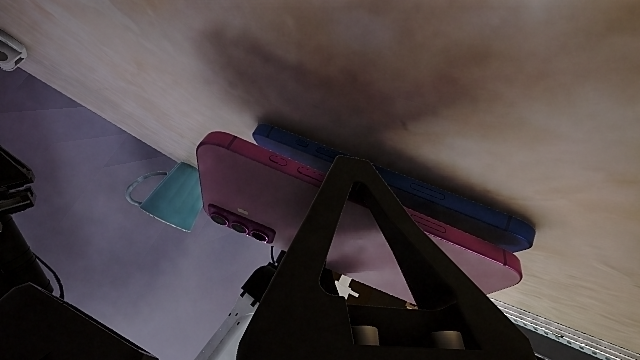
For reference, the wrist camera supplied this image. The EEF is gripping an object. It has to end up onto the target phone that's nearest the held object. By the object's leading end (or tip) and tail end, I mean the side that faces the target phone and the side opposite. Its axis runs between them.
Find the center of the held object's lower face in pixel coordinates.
[343, 229]

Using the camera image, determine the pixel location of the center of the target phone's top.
[369, 200]

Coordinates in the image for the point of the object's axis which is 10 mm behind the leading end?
[338, 246]

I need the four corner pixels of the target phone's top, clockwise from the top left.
[243, 127], [545, 246], [477, 262], [279, 176]

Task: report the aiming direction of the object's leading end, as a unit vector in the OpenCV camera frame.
[0.29, -0.73, 0.62]

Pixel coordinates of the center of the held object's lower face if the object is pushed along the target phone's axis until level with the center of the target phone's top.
[363, 187]

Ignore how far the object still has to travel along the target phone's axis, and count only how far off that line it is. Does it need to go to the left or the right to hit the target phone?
right

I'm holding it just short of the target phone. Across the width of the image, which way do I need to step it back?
To the right.

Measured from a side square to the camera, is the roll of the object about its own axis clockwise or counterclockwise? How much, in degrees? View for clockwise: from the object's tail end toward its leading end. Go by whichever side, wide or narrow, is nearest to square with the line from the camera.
11.3 degrees clockwise

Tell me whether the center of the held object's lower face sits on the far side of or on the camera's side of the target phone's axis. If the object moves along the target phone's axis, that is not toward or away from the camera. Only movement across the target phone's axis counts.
Camera's side

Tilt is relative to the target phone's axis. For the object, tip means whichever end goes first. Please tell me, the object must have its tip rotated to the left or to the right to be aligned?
To the right.

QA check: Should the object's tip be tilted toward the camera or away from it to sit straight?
The tip should be tilted 21.9° toward the camera.

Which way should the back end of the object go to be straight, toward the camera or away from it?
Away from the camera, by 21.9°.

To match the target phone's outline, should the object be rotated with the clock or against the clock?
against

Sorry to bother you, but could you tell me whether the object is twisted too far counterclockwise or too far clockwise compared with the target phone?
Clockwise
